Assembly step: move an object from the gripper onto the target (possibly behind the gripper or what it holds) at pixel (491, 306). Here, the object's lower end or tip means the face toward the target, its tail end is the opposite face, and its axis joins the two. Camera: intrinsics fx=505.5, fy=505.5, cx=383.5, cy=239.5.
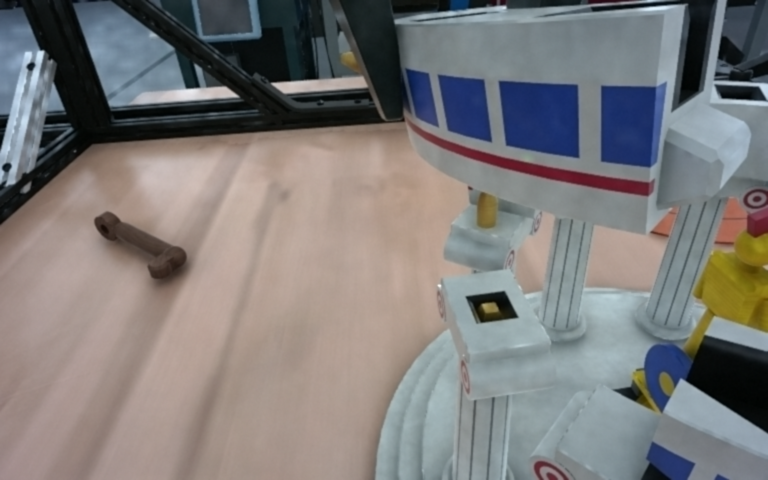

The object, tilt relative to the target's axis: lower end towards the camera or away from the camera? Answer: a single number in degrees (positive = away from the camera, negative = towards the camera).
-8

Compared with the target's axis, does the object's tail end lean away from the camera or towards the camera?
Away

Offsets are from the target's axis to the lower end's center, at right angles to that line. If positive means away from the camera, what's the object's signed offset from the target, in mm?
+1.7 mm

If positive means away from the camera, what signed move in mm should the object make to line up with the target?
-1.7 mm

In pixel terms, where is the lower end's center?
(498,143)

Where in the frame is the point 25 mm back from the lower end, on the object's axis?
(497,27)

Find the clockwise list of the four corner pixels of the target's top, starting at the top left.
(438,277), (510,267), (554,341), (468,354)

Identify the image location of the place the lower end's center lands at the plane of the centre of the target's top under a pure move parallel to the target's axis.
(488,302)

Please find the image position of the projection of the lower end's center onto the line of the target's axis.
(502,146)
